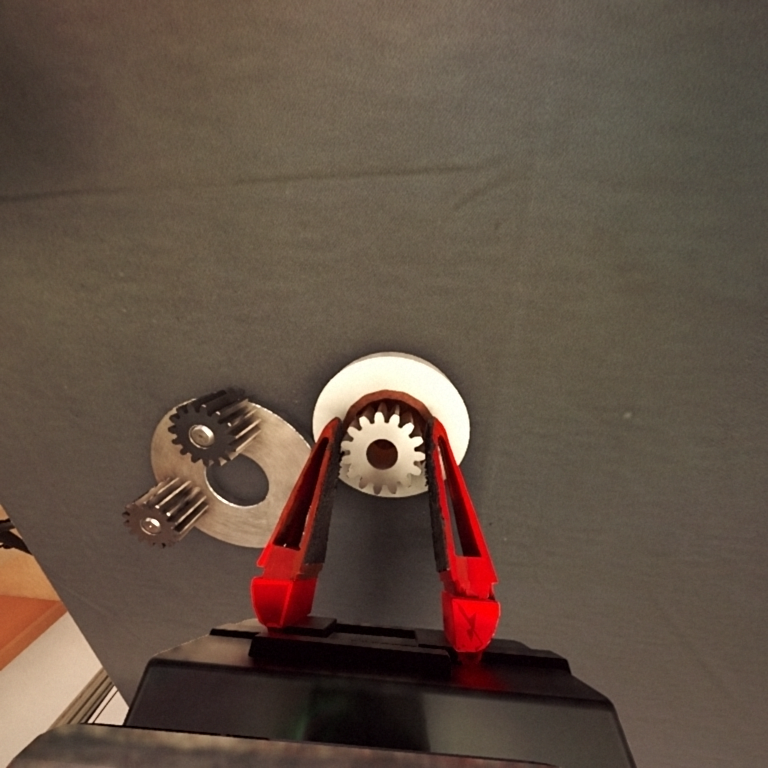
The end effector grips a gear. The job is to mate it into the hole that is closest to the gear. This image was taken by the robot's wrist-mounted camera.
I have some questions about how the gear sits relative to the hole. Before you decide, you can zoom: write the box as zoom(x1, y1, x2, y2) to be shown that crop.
zoom(300, 330, 470, 500)
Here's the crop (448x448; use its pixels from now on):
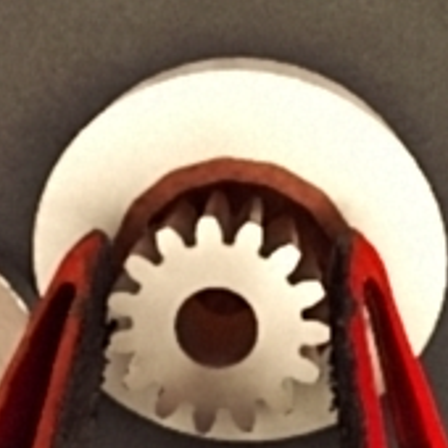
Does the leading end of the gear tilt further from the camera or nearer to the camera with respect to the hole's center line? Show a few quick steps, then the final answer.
Leading end at [225, 282]
20 mm back along its center line: [218, 316]
If it were straight, that would be at [217, 335]
The difference has a component of 17.6 px nearer to the camera
At about 4.43 px/mm, that's 17.6 / 4.43 = 4.0 mm
Its tail end leans asin(4.0 / 20) = 12° that way, so its leading end points further from the camera
So: further
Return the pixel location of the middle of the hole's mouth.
[234, 275]
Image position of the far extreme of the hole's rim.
[223, 361]
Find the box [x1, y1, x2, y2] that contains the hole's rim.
[134, 180, 338, 362]
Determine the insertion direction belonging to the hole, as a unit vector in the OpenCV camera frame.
[0.08, -0.29, 0.95]
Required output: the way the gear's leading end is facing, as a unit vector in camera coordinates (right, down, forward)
[0.07, -0.10, 0.99]
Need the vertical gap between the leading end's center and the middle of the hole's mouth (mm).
5.0 mm
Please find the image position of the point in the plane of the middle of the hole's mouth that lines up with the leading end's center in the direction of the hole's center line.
[226, 271]
